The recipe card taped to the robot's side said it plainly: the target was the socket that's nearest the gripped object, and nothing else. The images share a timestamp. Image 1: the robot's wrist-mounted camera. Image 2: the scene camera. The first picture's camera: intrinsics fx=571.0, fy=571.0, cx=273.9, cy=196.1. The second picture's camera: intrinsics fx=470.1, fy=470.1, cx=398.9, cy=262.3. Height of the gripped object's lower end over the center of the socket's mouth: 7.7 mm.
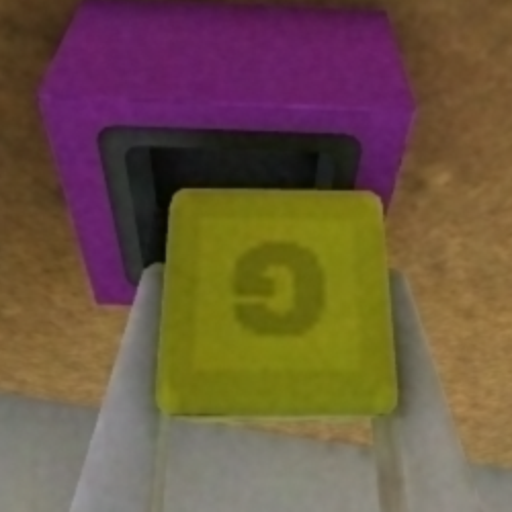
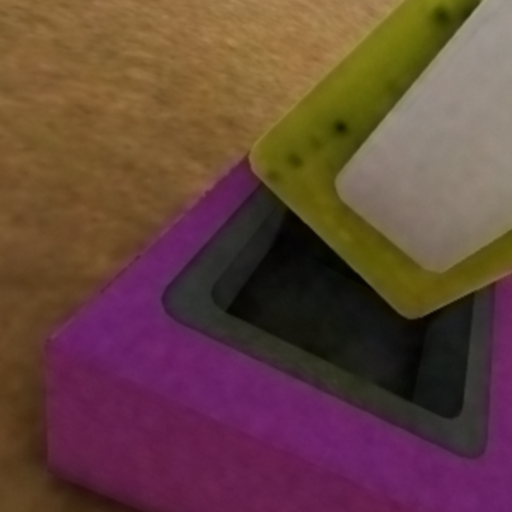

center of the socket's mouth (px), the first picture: (230, 221)
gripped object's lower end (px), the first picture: (273, 222)
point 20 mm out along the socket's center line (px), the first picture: (226, 297)
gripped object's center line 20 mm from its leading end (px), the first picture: (273, 323)
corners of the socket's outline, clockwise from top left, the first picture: (122, 145), (337, 152), (315, 281), (145, 276)
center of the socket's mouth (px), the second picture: (371, 276)
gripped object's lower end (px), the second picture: (358, 196)
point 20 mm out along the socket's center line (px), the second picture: (425, 191)
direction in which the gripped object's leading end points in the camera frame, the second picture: [-0.74, 0.44, 0.50]
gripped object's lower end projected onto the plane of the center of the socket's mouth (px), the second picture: (342, 226)
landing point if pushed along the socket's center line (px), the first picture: (273, 194)
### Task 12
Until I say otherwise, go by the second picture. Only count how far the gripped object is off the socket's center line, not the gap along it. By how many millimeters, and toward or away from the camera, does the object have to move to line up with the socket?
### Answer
8 mm toward the camera.
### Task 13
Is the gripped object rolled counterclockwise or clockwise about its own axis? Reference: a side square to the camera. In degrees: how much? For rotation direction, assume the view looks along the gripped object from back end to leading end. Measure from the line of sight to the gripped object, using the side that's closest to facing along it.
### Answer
15° counterclockwise
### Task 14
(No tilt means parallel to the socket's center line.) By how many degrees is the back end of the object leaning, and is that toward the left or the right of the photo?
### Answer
22°, toward the right.
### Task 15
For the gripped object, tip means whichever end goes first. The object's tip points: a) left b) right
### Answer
a
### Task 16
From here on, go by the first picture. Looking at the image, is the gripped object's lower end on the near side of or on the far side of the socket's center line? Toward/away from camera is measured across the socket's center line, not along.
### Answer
near side
